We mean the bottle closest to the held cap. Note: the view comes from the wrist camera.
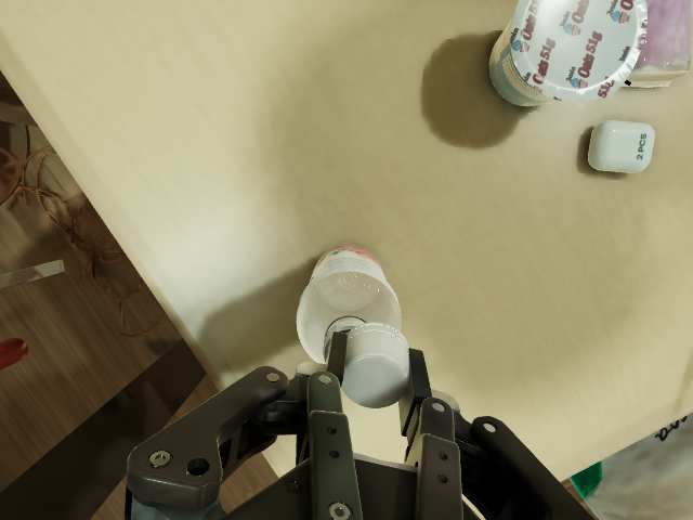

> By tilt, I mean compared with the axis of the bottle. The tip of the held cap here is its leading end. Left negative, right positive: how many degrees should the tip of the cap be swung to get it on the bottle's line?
-6°
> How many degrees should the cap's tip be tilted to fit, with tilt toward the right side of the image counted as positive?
-6°
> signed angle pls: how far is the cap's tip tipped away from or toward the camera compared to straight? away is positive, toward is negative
-15°
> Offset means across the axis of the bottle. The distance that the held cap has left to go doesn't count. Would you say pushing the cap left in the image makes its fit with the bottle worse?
No
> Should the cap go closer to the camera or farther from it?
Farther
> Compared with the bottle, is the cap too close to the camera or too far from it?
Too close
